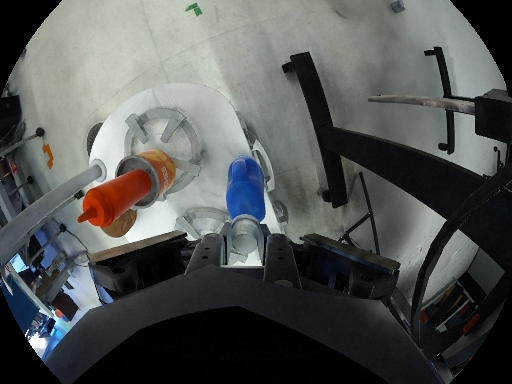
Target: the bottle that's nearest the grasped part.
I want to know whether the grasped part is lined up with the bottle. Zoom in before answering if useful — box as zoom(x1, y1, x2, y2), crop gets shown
zoom(200, 180, 300, 280)
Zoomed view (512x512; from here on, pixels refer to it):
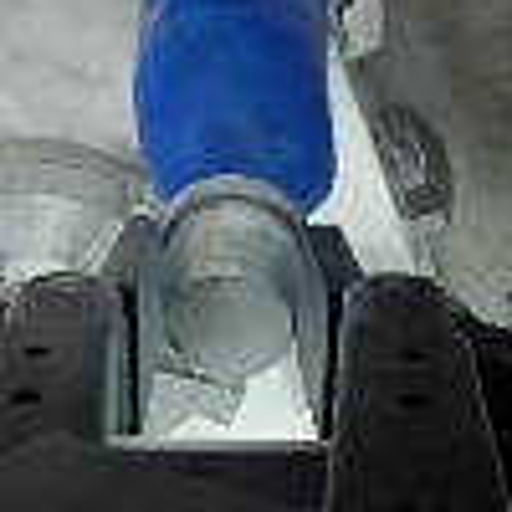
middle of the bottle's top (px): (232, 169)
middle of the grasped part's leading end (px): (232, 242)
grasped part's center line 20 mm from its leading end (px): (230, 313)
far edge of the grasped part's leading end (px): (232, 305)
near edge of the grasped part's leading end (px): (232, 174)
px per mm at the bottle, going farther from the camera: 4.6
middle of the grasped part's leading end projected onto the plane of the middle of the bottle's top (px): (232, 170)

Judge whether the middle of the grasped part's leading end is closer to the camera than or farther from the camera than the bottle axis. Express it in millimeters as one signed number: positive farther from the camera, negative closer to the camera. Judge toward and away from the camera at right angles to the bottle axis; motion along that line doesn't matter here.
0.2
